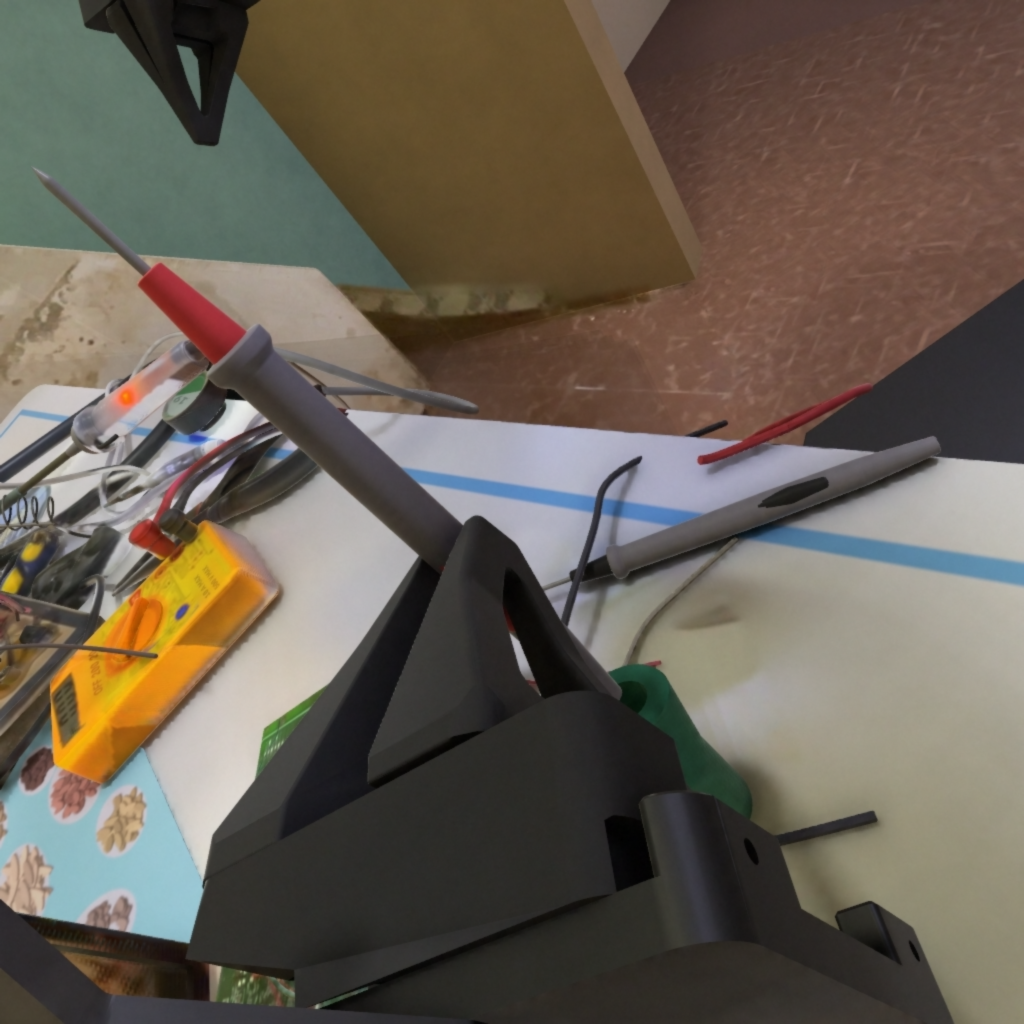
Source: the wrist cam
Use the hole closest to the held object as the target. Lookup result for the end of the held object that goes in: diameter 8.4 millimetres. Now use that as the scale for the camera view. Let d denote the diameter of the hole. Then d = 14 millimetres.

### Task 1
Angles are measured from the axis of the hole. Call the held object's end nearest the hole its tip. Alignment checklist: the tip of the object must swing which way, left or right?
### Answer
left
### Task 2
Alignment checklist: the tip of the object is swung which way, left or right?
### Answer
right
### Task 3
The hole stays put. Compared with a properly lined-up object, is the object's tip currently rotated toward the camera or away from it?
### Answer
The tip is rotated 1.7° away from the camera.
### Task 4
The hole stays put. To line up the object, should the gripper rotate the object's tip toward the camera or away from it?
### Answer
Rotate the tip 1.7° toward the camera.
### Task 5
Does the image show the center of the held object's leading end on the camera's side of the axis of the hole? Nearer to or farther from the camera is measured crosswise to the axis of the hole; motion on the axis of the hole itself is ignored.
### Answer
Yes
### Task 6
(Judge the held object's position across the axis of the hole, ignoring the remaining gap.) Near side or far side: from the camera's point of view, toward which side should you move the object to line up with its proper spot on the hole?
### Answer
Far side
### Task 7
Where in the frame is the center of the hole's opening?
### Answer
(622, 701)
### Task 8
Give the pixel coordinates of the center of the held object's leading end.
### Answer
(612, 696)
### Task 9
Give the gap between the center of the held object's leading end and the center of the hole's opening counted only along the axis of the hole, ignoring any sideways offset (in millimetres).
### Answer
7.4 mm
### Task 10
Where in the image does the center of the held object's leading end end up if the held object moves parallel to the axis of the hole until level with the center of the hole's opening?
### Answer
(625, 716)
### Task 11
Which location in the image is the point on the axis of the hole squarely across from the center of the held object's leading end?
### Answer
(609, 682)
